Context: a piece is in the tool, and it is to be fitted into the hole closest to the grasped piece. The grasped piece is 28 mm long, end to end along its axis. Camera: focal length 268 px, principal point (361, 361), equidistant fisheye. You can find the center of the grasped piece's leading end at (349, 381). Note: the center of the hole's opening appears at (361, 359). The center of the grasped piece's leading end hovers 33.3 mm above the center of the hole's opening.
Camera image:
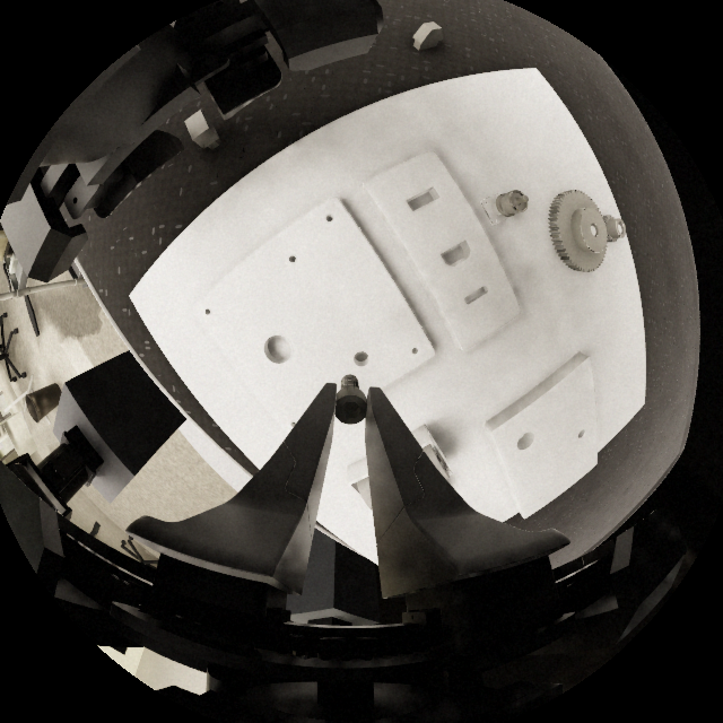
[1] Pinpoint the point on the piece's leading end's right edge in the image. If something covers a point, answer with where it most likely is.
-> (358, 381)
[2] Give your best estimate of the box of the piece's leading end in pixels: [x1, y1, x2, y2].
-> [340, 373, 358, 389]
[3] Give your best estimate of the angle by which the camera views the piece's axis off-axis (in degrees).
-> 22
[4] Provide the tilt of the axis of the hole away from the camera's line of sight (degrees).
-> 18
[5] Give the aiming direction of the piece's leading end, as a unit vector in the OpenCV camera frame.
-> [-0.06, -0.30, 0.95]
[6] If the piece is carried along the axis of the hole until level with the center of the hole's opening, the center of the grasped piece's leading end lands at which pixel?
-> (349, 359)
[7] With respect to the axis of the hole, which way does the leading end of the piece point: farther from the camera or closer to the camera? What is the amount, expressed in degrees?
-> 1° farther
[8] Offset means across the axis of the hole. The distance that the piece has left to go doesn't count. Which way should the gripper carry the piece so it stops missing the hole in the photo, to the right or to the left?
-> It should carry it to the right.
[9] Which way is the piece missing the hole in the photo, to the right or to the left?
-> It's missing it to the left.
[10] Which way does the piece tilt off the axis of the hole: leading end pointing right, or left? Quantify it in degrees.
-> 1° left
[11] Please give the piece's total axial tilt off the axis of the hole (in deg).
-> 1
